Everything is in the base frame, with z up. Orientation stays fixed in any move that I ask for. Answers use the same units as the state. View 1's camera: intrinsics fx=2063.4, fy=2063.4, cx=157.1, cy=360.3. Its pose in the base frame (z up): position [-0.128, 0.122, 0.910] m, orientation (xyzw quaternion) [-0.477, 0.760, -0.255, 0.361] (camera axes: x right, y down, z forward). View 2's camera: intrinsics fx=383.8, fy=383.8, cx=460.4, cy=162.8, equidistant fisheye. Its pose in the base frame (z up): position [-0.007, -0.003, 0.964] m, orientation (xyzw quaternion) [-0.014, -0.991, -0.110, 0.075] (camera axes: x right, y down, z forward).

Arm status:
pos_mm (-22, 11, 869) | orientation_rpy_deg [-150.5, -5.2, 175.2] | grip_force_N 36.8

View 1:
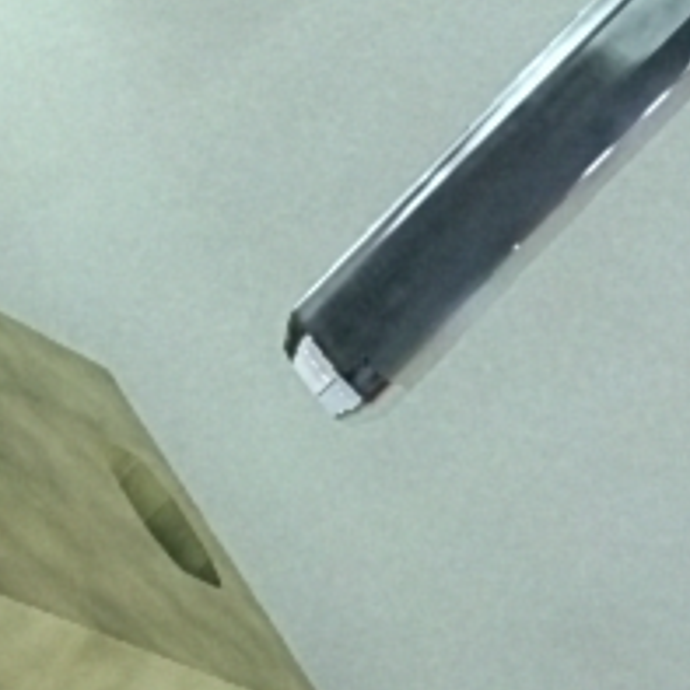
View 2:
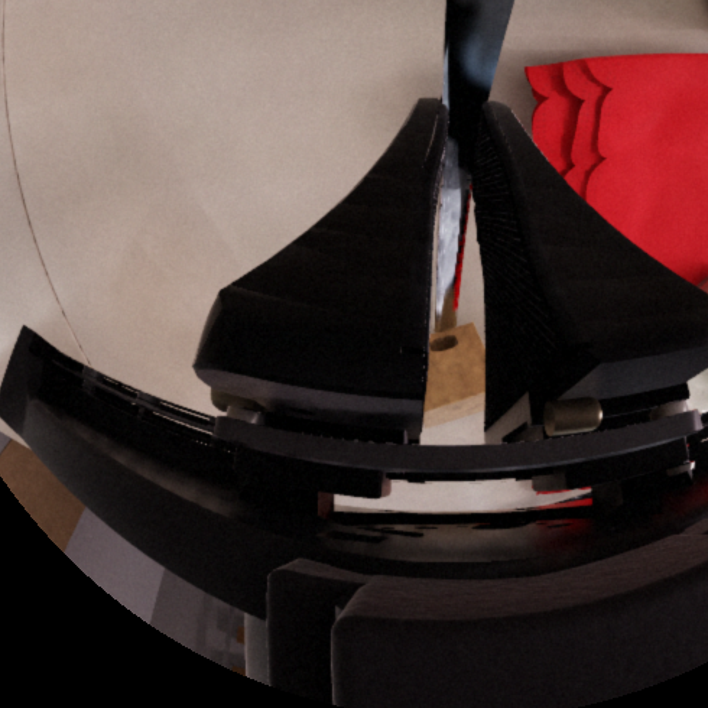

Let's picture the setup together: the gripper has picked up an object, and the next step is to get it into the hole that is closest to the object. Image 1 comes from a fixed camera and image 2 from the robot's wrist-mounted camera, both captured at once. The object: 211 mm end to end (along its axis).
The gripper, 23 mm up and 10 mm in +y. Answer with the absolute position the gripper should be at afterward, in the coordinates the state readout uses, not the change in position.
(-22, 21, 892)
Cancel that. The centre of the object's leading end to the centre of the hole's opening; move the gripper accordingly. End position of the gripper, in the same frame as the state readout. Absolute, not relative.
(-22, 24, 864)
